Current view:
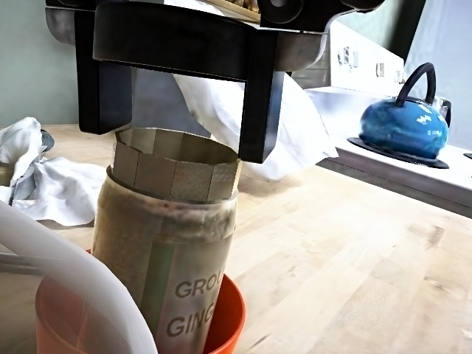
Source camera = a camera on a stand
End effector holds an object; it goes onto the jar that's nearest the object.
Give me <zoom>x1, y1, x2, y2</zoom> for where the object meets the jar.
<zoom>0, 0, 290, 290</zoom>
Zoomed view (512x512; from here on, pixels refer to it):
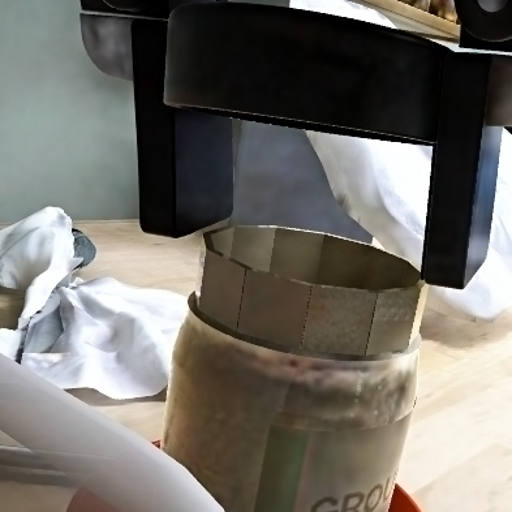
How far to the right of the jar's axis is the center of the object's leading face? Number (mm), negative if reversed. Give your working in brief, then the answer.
Bottom at (312, 130), jar at (319, 255)
Gap along the axis ≈ 22.5 mm
Pushed straight on, it lands at (291, 255)
Its miss has a component of 27.2 px to the left
Scale that way ≈ 5.49 px/mm
Offset = 27.2 / 5.49 = 5.0 mm
Answer: -5.0
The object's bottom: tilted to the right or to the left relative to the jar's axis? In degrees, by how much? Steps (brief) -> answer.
Bottom at (312, 130)
10 mm back along its center line: (318, 70)
If it were straight, that would be at (322, 70)
The difference has a component of 4.4 px to the left
At about 6.02 px/mm, that's 4.4 / 6.02 = 0.7 mm
Its top leans asin(0.7 / 10) = 4° that way, so its bottom points to the right
Answer: right, 4 degrees
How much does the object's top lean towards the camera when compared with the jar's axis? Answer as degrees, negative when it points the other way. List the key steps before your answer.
If it were straight, the object would be seen about 86° from end-on
It's seen about 90° from end-on
Its top leans 90 - 86 = 4° further from the camera, so its bottom points nearer to the camera
Answer: -4
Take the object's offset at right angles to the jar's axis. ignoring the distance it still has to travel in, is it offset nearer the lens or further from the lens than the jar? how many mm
nearer the lens, 3.8 mm
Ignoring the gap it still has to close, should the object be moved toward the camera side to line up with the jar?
No
